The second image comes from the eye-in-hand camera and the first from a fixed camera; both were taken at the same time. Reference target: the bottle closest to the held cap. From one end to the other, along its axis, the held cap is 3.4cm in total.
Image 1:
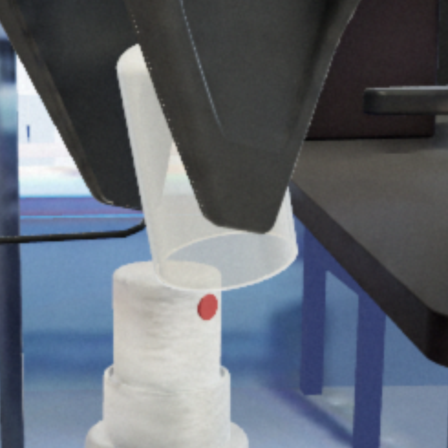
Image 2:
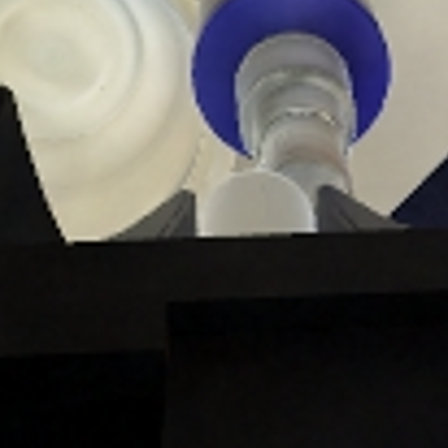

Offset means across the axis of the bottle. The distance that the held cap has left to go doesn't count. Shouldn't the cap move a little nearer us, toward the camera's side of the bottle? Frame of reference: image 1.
No

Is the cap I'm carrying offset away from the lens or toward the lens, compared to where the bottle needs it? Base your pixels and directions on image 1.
It's offset toward the lens.

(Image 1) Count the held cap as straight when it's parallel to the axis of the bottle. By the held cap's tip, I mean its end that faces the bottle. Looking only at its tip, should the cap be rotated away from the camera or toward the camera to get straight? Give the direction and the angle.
Toward the camera, 11.0°

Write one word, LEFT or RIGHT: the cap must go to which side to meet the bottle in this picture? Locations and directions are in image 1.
LEFT

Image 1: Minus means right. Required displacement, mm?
9.2 mm

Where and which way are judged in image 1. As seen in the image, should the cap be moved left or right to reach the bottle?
Left

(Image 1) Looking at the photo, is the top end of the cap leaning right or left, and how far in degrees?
Left, 9.5°

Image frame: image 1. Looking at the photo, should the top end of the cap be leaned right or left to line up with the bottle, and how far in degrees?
Right, 9.5°

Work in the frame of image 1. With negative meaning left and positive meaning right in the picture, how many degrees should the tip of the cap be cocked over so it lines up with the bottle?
-9.5°
